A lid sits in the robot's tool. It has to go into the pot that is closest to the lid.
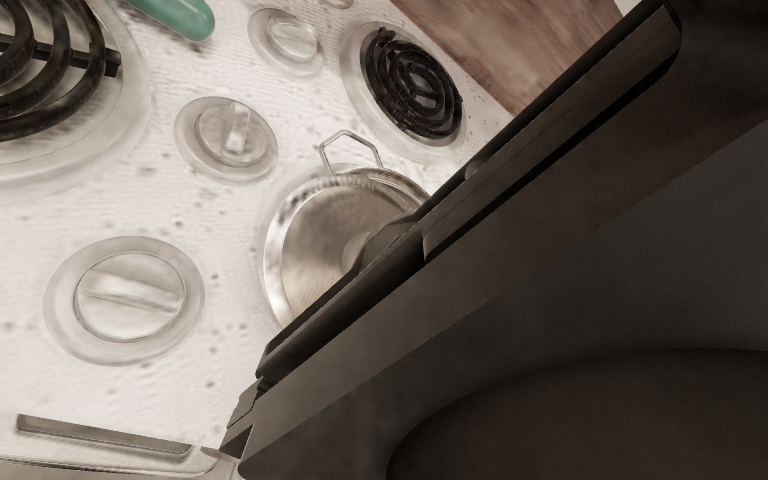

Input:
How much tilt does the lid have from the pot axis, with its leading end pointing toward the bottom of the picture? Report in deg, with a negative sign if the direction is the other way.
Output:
-0.5

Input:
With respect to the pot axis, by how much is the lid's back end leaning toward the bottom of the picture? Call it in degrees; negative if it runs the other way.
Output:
+0.5

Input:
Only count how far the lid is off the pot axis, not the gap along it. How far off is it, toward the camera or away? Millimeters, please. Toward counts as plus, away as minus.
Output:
+21 mm

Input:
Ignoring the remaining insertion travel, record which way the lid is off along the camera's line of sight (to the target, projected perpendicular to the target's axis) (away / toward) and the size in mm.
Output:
Toward, 21 mm

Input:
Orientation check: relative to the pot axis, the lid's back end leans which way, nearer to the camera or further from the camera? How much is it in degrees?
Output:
nearer, 0.3 degrees

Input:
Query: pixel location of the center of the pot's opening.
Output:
[396, 257]

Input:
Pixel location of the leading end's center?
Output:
[368, 269]

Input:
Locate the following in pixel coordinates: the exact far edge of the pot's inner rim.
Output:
[453, 232]

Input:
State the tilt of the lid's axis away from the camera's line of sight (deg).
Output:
36.7 degrees

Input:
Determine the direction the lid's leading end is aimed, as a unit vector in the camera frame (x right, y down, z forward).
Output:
[-0.58, 0.30, 0.75]

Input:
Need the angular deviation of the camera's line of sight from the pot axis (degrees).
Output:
42.0 degrees

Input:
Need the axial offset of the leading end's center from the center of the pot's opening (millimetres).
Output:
2 mm

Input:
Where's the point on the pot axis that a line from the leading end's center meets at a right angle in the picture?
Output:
[399, 256]

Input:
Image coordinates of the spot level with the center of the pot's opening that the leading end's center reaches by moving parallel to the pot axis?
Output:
[365, 271]
